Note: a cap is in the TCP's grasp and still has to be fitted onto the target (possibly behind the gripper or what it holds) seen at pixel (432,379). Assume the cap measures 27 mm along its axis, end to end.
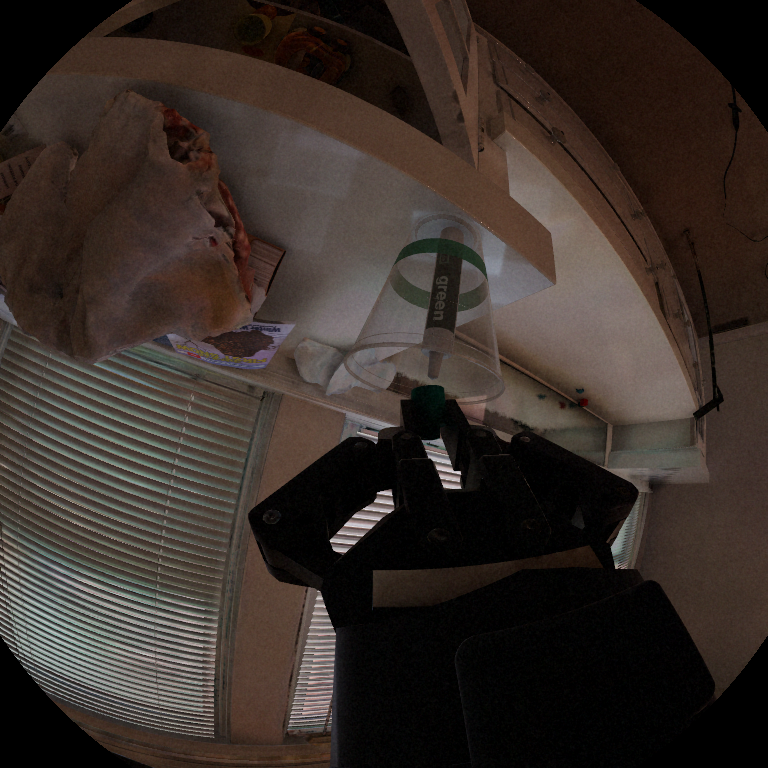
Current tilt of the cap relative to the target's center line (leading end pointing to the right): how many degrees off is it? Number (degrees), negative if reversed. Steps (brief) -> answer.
Leading end at x=427, y=389
20 mm back along its center line: x=429, y=425
If it were straight, that would be at x=420, y=425
The difference has a component of 8.3 px to the right
At about 1.9 px/mm, that's 8.3 / 1.9 = 4.4 mm
Its back end leans asin(4.4 / 20) = 13° that way, so its leading end points to the left
Answer: -13
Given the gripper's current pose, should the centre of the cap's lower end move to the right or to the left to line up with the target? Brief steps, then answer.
Leading end at x=427, y=389, target at x=432, y=379
Gap along the axis ≈ 6.2 mm
Pushed straight on, it lands at x=429, y=378
Its miss has a component of 3.4 px to the left
Scale that way ≈ 1.82 px/mm
Offset = 3.4 / 1.82 = 1.9 mm
Answer: right
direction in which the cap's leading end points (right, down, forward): [-0.02, -0.95, 0.31]
